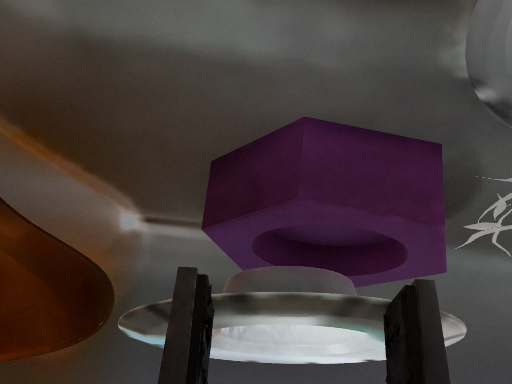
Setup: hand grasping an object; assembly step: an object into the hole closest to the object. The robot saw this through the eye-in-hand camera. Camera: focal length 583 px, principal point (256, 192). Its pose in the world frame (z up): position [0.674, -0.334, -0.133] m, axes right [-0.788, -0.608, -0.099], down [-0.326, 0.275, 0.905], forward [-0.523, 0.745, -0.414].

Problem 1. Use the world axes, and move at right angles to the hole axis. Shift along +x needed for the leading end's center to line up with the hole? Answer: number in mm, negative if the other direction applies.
-8.2
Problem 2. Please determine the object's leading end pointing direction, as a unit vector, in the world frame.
[0.06, 0.03, -1.00]
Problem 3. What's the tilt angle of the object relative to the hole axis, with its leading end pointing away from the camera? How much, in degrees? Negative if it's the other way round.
-1
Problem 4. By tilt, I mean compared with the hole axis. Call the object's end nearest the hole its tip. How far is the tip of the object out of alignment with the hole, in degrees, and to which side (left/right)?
4 degrees, left
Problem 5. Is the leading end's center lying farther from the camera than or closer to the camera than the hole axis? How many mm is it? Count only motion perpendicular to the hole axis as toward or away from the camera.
1.2 mm farther
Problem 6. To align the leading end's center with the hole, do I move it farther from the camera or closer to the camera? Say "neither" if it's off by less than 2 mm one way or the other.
neither
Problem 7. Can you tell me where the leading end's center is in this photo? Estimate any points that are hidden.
(289, 282)
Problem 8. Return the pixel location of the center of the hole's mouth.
(328, 253)
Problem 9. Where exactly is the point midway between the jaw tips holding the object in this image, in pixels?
(301, 294)
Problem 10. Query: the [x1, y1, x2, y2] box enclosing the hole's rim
[251, 224, 408, 276]
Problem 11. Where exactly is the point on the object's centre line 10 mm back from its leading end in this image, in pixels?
(289, 313)
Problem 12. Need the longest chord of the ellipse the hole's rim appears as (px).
158
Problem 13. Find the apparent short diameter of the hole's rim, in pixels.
51
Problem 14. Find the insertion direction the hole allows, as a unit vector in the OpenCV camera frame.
[0.10, -0.90, 0.41]
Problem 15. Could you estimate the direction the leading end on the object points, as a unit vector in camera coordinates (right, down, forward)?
[0.03, -0.91, 0.41]
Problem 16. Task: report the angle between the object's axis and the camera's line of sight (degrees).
75
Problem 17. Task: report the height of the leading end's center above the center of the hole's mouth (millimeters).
10.6
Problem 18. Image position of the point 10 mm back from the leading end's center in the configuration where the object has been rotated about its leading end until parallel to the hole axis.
(286, 313)
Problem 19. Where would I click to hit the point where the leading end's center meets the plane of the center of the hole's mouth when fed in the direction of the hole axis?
(291, 251)
